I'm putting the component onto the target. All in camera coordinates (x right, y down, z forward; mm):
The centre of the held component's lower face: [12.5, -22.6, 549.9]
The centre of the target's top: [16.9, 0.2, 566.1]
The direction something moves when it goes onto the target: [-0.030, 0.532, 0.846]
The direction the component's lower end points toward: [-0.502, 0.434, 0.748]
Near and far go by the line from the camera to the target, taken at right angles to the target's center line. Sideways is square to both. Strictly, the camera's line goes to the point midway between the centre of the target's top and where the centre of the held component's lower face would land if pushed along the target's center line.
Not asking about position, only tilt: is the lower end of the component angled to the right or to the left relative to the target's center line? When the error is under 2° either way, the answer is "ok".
Left
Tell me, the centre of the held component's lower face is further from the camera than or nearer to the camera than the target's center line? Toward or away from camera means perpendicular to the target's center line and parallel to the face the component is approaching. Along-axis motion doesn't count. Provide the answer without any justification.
Further
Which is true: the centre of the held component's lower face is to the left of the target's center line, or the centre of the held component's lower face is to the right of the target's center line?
Left
